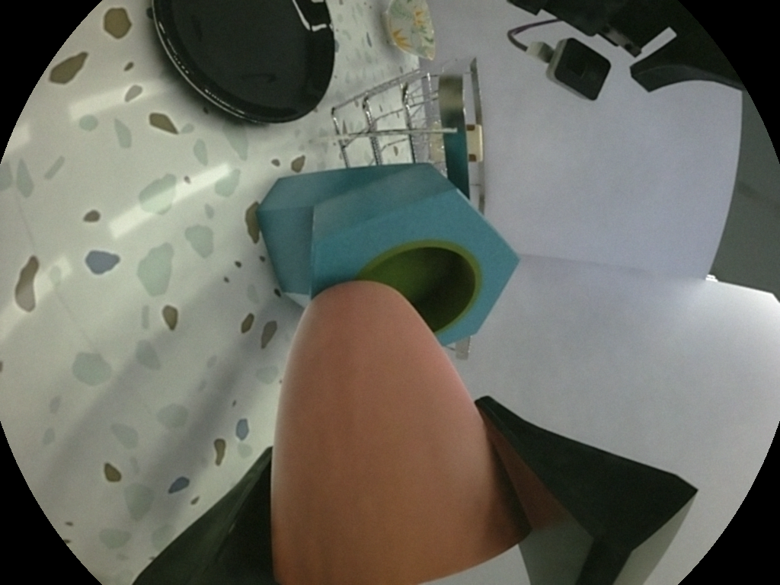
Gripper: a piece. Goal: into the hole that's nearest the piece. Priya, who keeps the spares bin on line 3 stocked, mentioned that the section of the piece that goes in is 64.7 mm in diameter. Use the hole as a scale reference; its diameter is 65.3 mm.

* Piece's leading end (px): (356, 321)
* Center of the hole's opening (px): (416, 300)
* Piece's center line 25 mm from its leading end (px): (363, 363)
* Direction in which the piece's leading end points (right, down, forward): [-0.20, -0.65, 0.73]
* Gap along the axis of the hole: 6 mm
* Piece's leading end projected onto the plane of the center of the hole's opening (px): (354, 311)
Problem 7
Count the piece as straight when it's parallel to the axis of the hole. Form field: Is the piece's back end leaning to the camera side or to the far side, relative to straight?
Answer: The back end leans 2° to the camera side.
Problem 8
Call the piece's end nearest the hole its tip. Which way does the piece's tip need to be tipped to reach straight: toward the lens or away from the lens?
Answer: Toward the lens, by 2°.
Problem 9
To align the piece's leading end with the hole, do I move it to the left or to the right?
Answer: Right
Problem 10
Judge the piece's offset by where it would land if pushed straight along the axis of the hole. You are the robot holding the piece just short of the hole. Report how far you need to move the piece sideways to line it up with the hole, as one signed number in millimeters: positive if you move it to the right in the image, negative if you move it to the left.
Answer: +32 mm
